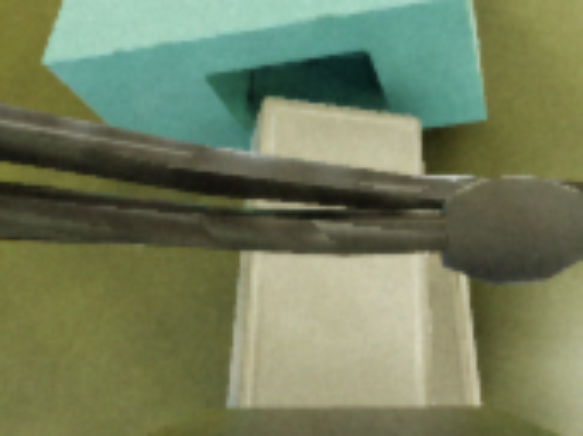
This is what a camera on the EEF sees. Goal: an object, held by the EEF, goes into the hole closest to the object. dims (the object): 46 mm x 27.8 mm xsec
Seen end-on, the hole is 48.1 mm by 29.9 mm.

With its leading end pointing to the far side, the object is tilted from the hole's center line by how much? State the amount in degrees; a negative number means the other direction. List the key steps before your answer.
If it were straight, the object would be seen about 56° from end-on
It's seen about 63° from end-on
Its rear end leans 63 - 56 = 7° to the far side, so its leading end points to the near side
So: -7

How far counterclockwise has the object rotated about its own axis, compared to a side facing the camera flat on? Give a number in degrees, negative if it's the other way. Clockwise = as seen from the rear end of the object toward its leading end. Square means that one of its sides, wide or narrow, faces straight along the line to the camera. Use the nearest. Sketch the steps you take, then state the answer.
Across its leading end, its midline runs from (257, 117) to (405, 136)
Square to the camera, that would run from (257, 125) to (409, 128)
So it's rolled about 12° clockwise
So: -12

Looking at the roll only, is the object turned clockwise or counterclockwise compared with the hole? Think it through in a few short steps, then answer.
Across its leading end, its midline runs from (257, 117) to (405, 136)
Matched to the hole, that would run from (262, 135) to (408, 118)
So it's rolled about 30° clockwise
So: Clockwise

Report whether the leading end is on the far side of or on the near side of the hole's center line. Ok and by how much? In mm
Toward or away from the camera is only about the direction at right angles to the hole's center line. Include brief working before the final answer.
Leading end at (334, 127), hole at (301, 94)
Gap along the axis ≈ 6.9 mm
Pushed straight in, it lands at (334, 108)
Its miss has a component of 12.5 px to the far side
Scale that way ≈ 1.94 px/mm
Offset = 12.5 / 1.94 = 6.4 mm
So: 6.4 mm to the far side

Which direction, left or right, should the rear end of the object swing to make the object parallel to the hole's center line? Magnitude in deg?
1 degree left

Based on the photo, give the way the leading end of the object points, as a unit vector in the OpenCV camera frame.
[-0.03, -0.89, 0.45]

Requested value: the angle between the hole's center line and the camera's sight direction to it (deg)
54

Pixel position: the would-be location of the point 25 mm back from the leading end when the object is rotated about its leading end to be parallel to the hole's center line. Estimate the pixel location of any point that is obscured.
(331, 201)
